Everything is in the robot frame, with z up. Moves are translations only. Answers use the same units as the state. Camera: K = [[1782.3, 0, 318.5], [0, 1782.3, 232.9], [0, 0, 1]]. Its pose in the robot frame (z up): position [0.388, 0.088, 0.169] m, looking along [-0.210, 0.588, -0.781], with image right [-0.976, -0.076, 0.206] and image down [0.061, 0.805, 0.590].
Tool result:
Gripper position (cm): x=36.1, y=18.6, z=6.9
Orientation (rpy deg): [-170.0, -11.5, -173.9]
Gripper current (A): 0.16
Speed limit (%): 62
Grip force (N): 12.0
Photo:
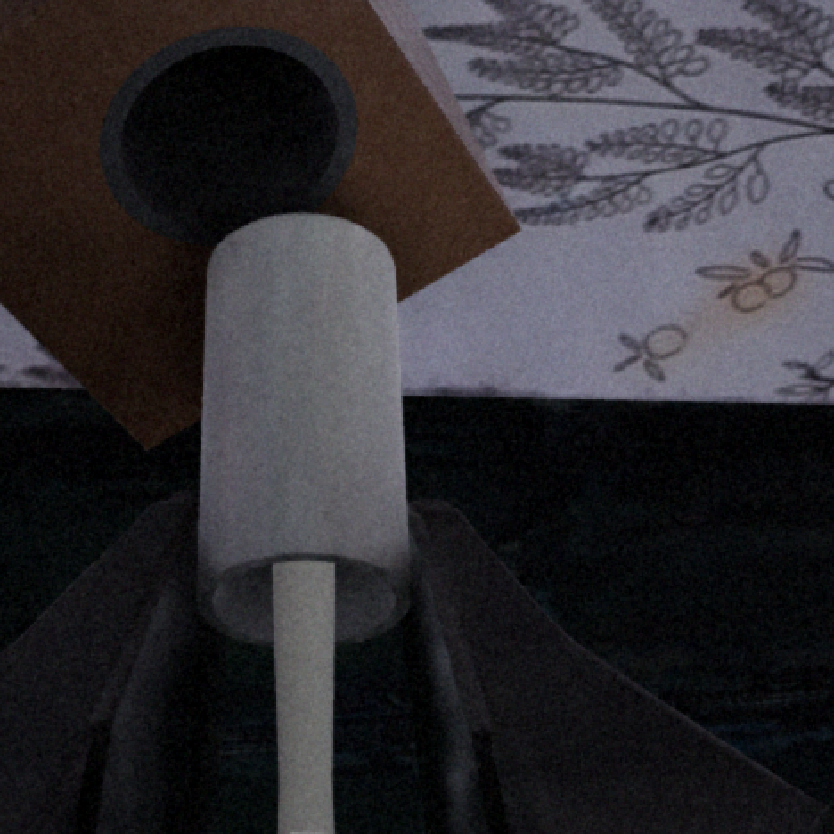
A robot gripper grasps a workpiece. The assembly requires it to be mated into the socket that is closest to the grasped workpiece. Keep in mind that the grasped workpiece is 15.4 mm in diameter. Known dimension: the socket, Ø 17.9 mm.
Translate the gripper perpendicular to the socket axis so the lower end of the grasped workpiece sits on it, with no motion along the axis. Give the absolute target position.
x=36.6, y=17.7, z=6.9
